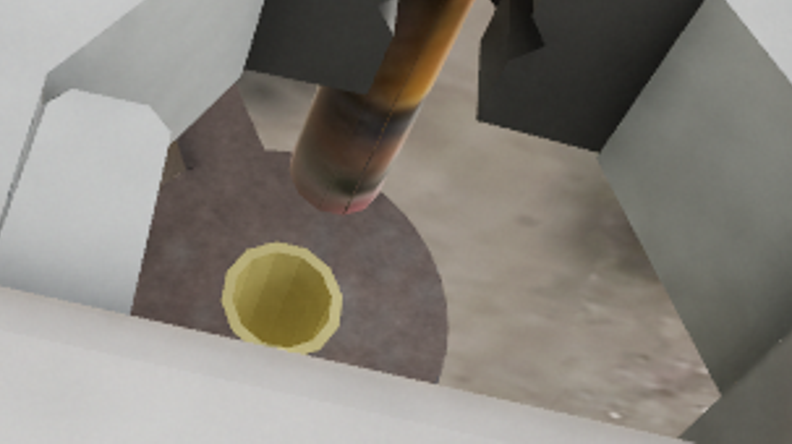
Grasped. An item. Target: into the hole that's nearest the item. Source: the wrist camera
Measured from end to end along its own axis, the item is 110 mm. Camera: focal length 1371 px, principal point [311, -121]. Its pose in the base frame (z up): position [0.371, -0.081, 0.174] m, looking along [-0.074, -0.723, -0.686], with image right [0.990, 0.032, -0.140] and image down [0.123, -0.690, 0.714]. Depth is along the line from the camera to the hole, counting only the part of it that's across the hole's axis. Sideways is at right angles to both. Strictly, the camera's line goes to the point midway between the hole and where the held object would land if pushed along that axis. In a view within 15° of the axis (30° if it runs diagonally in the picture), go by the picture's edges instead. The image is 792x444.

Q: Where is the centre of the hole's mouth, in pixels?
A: [282, 298]
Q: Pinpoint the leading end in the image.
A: [330, 183]
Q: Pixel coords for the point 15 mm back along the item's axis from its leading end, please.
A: [371, 91]
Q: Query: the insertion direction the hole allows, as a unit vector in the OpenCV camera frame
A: [-0.20, 0.66, 0.73]
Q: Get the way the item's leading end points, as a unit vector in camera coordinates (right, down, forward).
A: [-0.21, 0.65, 0.73]
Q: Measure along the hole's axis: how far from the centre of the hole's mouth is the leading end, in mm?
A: 32 mm
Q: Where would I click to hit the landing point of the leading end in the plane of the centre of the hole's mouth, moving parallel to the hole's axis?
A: [267, 334]
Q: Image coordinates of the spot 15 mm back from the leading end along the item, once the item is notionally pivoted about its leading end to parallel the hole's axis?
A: [369, 90]
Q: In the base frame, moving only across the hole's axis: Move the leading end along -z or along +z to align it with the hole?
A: -z
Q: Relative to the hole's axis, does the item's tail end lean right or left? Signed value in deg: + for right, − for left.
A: 1
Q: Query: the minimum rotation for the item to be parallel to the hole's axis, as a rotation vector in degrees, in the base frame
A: [0, 0, 1]
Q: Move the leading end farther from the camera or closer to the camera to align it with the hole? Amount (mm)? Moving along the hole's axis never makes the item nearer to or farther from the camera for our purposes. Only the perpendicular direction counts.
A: 4 mm farther
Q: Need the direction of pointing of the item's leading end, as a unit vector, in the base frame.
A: [-0.18, -0.98, 0.00]
